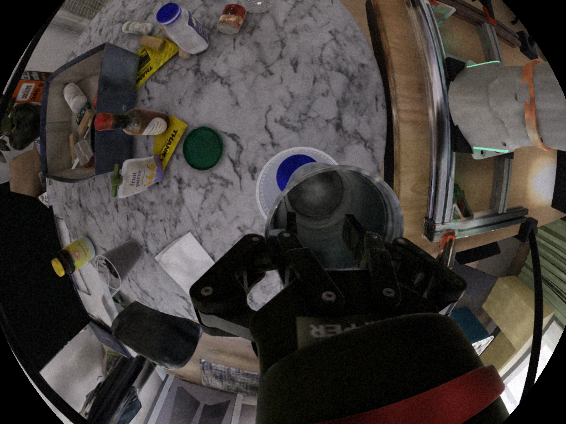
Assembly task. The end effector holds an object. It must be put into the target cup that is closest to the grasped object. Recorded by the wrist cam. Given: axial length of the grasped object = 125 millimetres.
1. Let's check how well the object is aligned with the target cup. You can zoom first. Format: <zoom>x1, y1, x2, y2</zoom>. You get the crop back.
<zoom>190, 90, 380, 280</zoom>
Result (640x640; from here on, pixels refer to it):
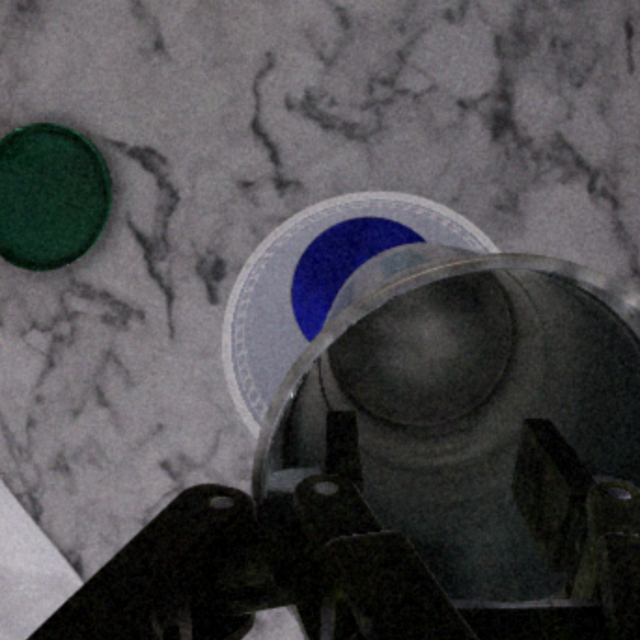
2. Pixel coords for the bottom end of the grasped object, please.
[422, 336]
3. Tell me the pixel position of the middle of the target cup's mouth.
[378, 350]
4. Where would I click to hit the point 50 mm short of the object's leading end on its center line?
[445, 383]
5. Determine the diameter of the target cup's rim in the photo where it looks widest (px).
298 px
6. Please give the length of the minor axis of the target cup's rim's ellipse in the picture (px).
287 px
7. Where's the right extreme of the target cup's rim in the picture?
[526, 353]
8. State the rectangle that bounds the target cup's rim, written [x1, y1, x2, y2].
[230, 200, 525, 487]
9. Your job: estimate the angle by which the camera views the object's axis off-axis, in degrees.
18 deg
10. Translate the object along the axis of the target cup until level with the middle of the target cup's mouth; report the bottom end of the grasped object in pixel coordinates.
[419, 331]
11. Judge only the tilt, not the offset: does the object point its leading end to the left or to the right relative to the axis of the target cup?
left
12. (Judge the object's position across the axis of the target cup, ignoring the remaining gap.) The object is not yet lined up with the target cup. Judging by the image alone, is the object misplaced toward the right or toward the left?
Toward the right
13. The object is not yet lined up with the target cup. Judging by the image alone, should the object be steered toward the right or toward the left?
Toward the left
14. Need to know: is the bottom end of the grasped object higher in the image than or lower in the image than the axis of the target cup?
higher
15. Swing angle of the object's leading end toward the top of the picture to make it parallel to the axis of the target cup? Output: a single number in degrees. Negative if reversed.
-3
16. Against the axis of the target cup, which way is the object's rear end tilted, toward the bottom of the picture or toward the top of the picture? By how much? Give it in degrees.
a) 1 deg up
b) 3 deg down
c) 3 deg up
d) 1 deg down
b
